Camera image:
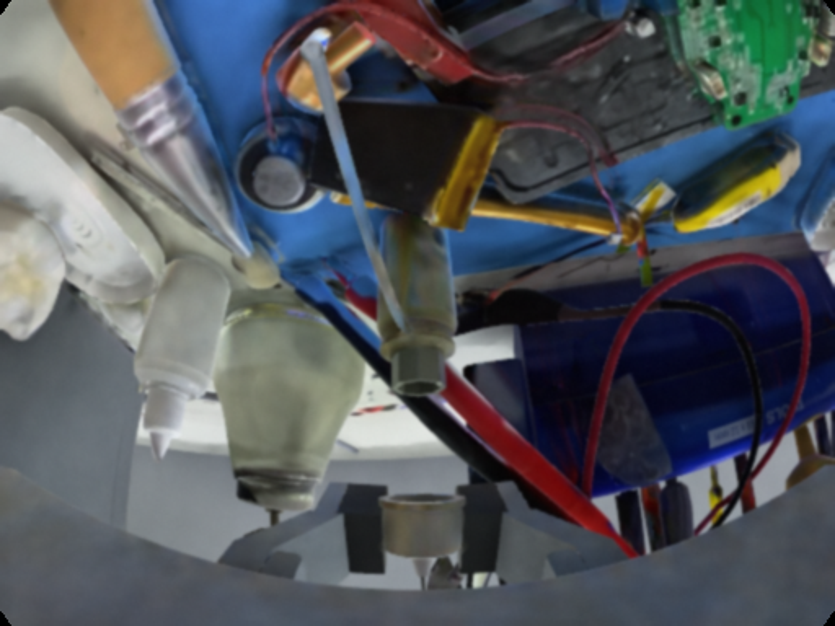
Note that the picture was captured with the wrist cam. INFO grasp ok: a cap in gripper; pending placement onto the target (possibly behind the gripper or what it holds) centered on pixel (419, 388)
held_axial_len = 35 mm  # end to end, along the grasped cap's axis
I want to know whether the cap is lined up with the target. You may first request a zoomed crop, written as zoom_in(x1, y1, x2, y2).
zoom_in(240, 306, 560, 626)
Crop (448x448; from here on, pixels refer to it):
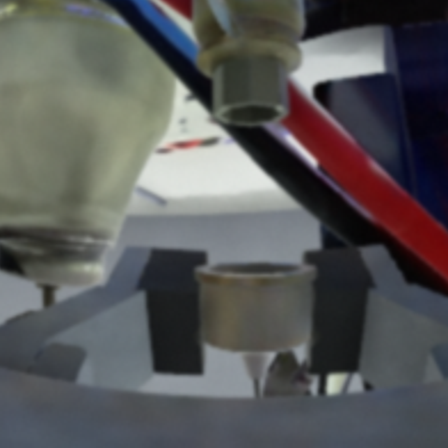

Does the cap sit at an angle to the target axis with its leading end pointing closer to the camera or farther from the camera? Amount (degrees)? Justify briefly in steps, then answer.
If it were straight, the cap would be seen about 89° from end-on
It's seen about 97° from end-on
Its tail end leans 97 - 89 = 8° farther from the camera, so its leading end points closer to the camera
So: Closer, 8 degrees

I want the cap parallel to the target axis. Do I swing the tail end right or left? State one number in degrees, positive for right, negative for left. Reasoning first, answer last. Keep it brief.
Leading end at [255, 268]
20 mm back along its center line: [256, 381]
If it were straight, that would be at [259, 385]
The difference has a component of 3.2 px left
At about 6.29 px/mm, that's 3.2 / 6.29 = 0.5 mm
Its tail end leans asin(0.5 / 20) = 1° that way, so its leading end points right
So: +1

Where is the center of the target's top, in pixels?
[251, 114]

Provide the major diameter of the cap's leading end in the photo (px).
122 px

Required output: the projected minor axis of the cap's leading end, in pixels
14 px

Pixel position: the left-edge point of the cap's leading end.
[194, 268]

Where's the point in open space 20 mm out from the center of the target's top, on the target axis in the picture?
[255, 225]

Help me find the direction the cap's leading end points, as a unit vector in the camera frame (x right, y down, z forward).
[-0.01, -0.92, 0.39]

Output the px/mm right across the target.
5.6

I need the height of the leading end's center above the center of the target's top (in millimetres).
27.5 mm

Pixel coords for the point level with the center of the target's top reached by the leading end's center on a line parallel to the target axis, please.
[250, 111]

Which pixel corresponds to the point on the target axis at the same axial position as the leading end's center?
[256, 268]
